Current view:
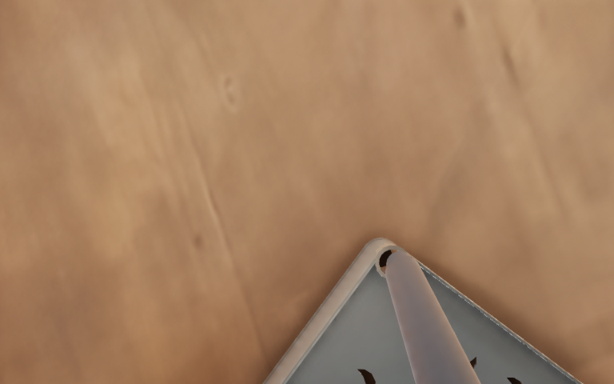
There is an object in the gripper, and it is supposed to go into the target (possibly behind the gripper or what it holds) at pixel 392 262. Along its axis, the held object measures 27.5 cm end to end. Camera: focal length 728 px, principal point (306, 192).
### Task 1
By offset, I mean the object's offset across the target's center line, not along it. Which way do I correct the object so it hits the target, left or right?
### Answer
left
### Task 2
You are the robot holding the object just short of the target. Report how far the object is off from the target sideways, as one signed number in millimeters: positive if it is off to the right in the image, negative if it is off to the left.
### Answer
+2.5 mm
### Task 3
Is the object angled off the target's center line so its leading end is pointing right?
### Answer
Yes
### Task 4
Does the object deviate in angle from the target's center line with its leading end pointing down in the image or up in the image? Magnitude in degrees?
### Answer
Up, 8°
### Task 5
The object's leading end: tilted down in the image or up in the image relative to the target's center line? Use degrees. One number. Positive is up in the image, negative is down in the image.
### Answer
+8
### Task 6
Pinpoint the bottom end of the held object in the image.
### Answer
(399, 264)
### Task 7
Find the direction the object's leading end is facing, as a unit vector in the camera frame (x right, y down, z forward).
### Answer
[0.04, -0.11, 0.99]
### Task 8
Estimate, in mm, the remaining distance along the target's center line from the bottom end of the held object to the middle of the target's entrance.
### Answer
Unclear when looking along the axis: roughly 0 to 34 mm. A side view would settle it.
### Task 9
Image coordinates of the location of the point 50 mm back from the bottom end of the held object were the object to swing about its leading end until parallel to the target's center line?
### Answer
(415, 273)
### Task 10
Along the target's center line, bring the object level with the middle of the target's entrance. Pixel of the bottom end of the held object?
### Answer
(398, 263)
